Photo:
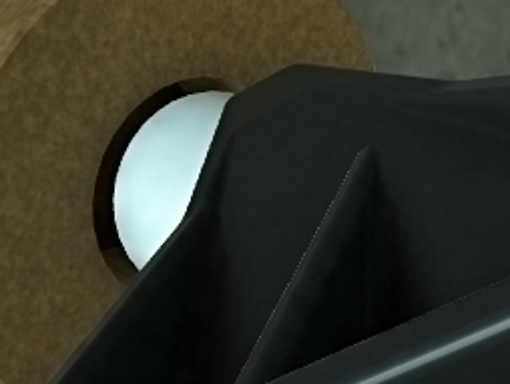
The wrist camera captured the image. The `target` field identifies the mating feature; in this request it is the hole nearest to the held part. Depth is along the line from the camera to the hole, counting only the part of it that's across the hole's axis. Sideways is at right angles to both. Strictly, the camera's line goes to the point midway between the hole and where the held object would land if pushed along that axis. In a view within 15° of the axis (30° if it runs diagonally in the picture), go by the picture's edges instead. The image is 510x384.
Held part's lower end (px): [198, 188]
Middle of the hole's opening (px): [194, 190]
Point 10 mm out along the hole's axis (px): [231, 207]
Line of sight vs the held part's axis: 32 deg
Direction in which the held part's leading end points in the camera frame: [-0.51, -0.02, 0.86]
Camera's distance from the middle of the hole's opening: 19.1 cm
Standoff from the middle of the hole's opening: 1.6 mm
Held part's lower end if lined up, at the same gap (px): [200, 193]
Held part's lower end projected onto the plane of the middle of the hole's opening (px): [193, 185]

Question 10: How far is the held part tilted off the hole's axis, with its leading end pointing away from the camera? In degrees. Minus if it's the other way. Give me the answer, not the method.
4

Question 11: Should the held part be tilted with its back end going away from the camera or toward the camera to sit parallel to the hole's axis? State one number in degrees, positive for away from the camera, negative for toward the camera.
4
